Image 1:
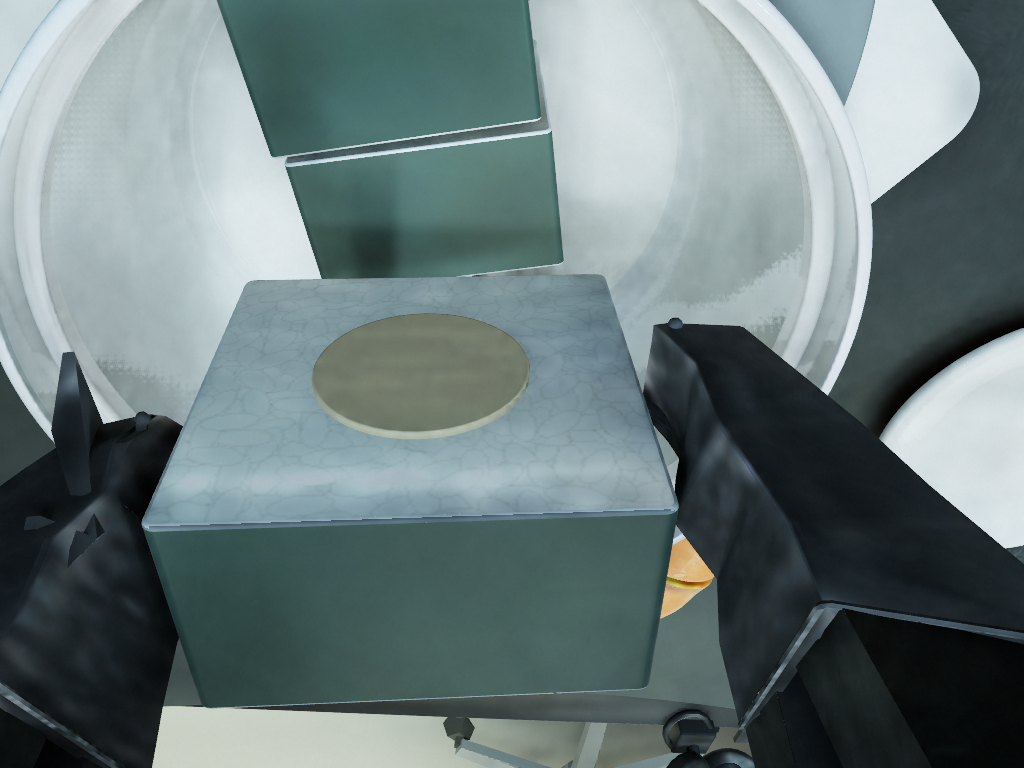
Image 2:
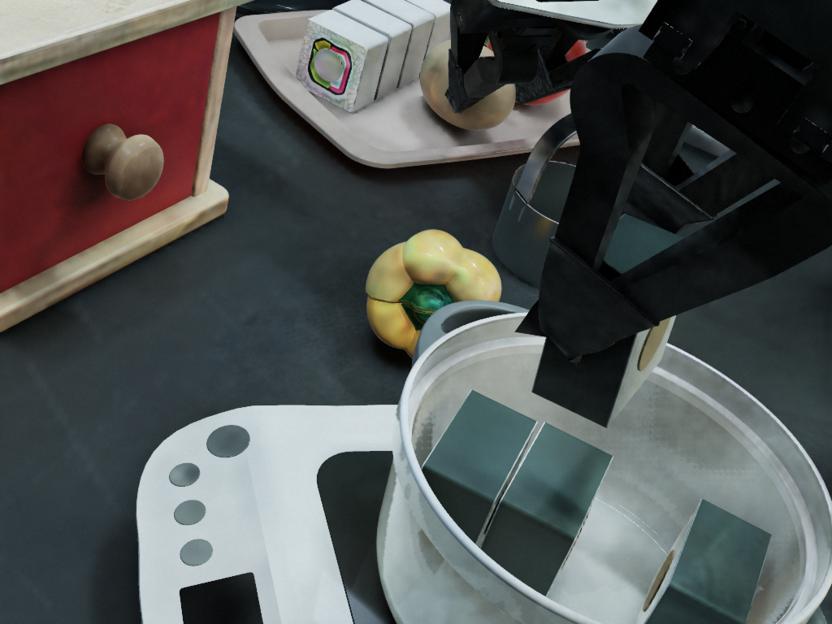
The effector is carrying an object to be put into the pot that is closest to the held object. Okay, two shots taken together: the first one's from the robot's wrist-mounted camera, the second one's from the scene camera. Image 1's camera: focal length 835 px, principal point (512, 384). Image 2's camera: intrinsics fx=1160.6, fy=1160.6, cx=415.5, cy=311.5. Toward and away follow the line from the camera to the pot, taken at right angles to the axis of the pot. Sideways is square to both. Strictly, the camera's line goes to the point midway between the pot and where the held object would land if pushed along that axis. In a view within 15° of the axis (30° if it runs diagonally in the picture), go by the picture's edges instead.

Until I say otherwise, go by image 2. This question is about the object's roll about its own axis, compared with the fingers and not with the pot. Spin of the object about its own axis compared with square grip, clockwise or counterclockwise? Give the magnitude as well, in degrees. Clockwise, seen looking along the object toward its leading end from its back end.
4° clockwise
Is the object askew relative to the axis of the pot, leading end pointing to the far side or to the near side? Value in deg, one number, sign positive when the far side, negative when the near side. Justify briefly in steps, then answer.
Leading end at (598, 376)
30 mm back along its center line: (628, 276)
If it were straight, that would be at (640, 282)
The difference has a component of 1.7 px to the far side
At about 2.21 px/mm, that's 1.7 / 2.21 = 0.8 mm
Its back end leans asin(0.8 / 30) = 2° that way, so its leading end points to the near side
So: -2
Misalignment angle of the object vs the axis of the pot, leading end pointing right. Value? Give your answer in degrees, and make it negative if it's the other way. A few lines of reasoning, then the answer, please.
Leading end at (598, 376)
30 mm back along its center line: (628, 276)
If it were straight, that would be at (640, 282)
The difference has a component of 13.3 px left
At about 4.3 px/mm, that's 13.3 / 4.3 = 3.1 mm
Its back end leans asin(3.1 / 30) = 6° that way, so its leading end points right
So: 6
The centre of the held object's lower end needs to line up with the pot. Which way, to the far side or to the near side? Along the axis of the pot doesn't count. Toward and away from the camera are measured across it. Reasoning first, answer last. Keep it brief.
Image 2: leading end at (598, 376), pot at (620, 457)
Image 1: leading end at (431, 358), pot at (440, 350)
Let g be the gap along the axis, d the offset away from image 2's camera, and s the offset to the right in image 2
s ≈ -13.6 mm
In image 2 it looks 15.5 mm out along the axis: 0.77 g + 0.63 d + 0.02 s = 15.5
In image 1 it looks -0.9 mm across the axis (right is positive): 0.98 d + 0.2 s = -0.9
Solving: g = 19.0 mm, d = 1.9 mm
So: near side
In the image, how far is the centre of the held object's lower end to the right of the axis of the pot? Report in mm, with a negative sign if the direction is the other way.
-13.6
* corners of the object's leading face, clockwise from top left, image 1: (246, 279), (604, 272), (592, 427), (275, 435)
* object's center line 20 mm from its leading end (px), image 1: (427, 478)
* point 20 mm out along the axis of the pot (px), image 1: (436, 454)
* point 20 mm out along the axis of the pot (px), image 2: (648, 401)
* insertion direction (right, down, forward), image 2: [-0.24, 0.77, 0.59]
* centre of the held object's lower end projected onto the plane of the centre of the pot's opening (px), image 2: (573, 429)
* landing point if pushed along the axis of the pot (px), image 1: (435, 265)
